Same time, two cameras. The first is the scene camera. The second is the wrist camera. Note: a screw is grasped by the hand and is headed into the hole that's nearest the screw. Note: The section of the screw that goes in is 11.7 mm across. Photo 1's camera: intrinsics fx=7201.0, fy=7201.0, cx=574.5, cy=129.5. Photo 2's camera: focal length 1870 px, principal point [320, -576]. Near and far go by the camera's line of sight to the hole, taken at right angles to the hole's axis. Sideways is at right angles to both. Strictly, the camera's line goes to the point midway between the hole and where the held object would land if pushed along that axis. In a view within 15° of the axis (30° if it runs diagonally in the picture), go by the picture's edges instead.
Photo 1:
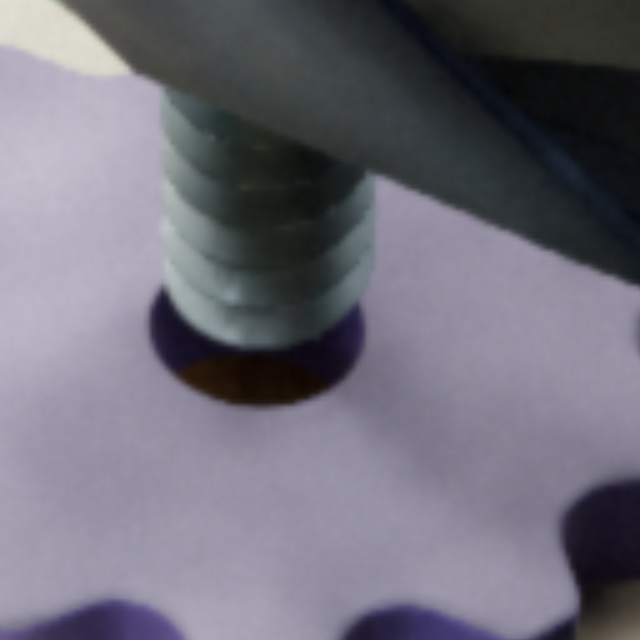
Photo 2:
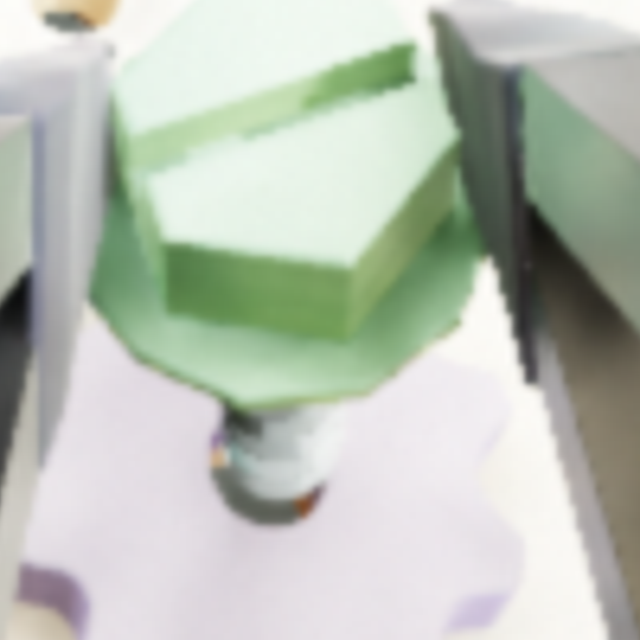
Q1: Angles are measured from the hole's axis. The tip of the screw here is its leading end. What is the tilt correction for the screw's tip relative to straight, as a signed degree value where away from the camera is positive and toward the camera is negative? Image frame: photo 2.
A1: -5°
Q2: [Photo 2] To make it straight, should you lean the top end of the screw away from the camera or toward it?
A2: away
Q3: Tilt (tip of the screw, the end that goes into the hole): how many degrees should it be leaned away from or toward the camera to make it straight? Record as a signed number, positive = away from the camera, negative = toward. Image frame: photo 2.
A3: -5°
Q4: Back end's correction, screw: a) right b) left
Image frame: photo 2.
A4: a
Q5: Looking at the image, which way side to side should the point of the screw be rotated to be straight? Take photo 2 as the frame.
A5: Left
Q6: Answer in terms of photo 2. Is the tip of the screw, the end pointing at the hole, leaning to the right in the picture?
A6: Yes
